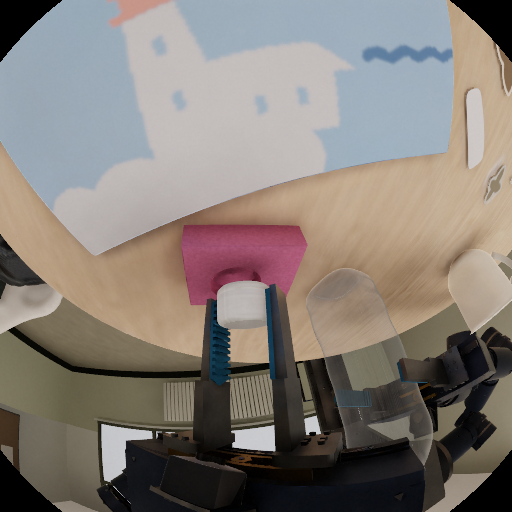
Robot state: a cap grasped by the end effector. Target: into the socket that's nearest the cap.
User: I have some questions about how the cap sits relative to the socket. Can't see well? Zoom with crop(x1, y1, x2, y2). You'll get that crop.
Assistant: crop(150, 220, 300, 370)
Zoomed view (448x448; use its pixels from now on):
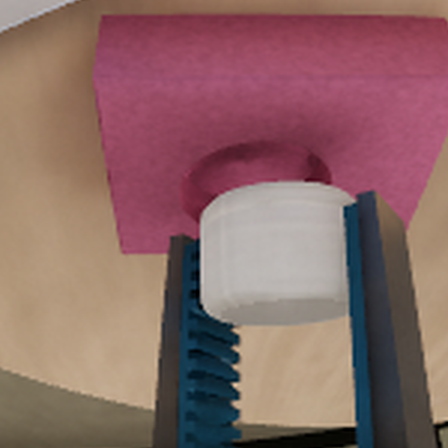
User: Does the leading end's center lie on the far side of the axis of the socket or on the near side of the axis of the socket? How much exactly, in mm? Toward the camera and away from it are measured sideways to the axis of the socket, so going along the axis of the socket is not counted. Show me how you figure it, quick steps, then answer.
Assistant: Leading end at (280, 208), socket at (255, 192)
Gap along the axis ≈ 12.5 mm
Pushed straight in, it lands at (274, 161)
Its miss has a component of 28.5 px to the near side
Scale that way ≈ 2.76 px/mm
Offset = 28.5 / 2.76 = 10.3 mm
Answer: near side, 10.3 mm
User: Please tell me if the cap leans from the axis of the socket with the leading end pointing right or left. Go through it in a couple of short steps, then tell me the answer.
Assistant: Leading end at (280, 208)
20 mm back along its center line: (286, 304)
If it were straight, that would be at (294, 295)
The difference has a component of 8.3 px left
At about 5.29 px/mm, that's 8.3 / 5.29 = 1.6 mm
Its rear end leans asin(1.6 / 20) = 5° that way, so its leading end points right
Answer: right
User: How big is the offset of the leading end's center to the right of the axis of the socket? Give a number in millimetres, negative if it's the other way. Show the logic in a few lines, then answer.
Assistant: Leading end at (280, 208), socket at (255, 192)
Gap along the axis ≈ 12.5 mm
Pushed straight in, it lands at (274, 161)
Its miss has a component of 22.0 px right
Scale that way ≈ 4.53 px/mm
Offset = 22.0 / 4.53 = 4.9 mm
Answer: 4.9
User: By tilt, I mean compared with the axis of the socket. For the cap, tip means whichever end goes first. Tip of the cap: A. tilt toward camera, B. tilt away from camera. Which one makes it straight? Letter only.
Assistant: B
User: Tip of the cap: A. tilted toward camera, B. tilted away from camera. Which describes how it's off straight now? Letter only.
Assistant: A
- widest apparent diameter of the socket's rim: 154 px
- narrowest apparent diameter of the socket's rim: 92 px
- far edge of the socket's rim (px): (262, 233)
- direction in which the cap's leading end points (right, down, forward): [-0.07, -0.87, 0.48]
